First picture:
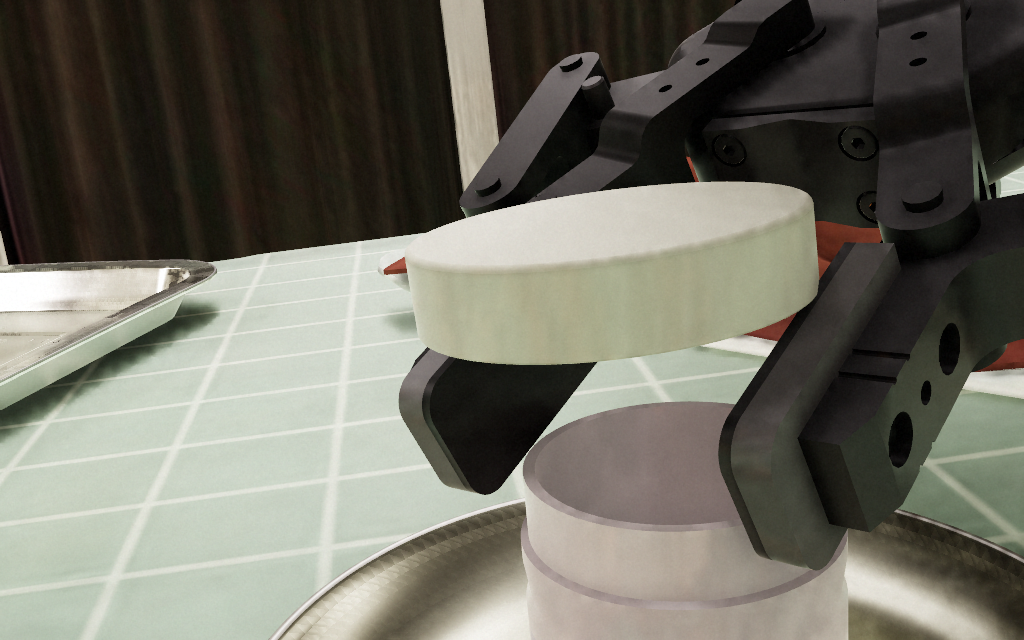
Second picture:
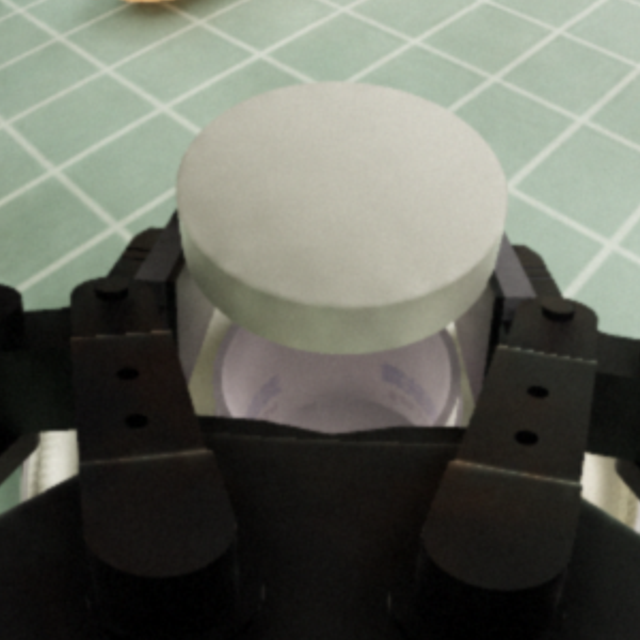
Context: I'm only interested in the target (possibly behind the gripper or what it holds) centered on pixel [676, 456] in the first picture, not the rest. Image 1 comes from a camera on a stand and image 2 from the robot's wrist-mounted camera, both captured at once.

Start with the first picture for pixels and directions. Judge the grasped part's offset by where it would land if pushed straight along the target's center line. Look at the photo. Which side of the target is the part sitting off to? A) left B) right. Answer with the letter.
A

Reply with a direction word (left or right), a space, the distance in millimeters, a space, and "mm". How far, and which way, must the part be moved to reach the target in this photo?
right 7.1 mm

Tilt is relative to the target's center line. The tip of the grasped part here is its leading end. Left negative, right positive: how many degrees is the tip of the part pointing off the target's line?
3°

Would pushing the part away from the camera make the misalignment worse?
No

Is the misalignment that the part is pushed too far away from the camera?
No

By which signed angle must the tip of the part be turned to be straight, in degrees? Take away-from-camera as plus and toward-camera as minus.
+2°

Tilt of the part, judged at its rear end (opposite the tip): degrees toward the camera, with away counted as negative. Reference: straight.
-2°

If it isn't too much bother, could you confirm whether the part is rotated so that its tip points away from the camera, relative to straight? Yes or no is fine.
No
